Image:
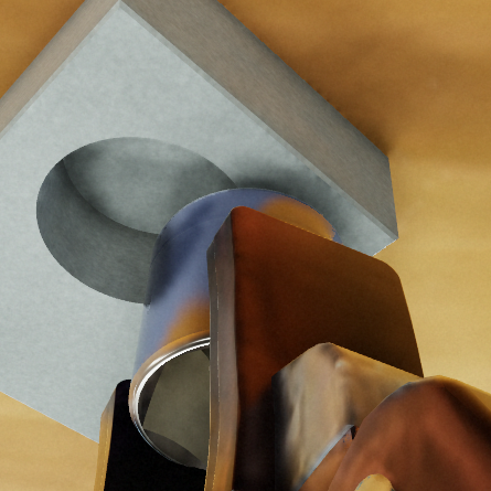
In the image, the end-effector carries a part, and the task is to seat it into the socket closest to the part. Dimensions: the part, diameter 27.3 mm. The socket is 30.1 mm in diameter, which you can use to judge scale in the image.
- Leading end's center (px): [249, 259]
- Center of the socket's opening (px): [145, 228]
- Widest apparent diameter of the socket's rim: 218 px
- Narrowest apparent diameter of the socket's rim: 164 px
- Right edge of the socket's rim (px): [251, 243]
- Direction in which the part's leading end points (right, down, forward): [0.00, -0.68, 0.73]
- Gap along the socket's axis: 2.2 mm
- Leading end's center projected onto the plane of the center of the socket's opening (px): [250, 249]

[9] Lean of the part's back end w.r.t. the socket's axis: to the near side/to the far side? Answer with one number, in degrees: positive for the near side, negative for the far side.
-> +1

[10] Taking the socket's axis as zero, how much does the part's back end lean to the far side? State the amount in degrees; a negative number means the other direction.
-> -1

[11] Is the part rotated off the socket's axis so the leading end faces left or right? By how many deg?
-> Left, 1°

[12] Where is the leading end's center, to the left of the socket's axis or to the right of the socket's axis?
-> Right

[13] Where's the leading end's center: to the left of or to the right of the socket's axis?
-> Right

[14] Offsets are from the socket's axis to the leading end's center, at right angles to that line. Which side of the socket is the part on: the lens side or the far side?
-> the far side
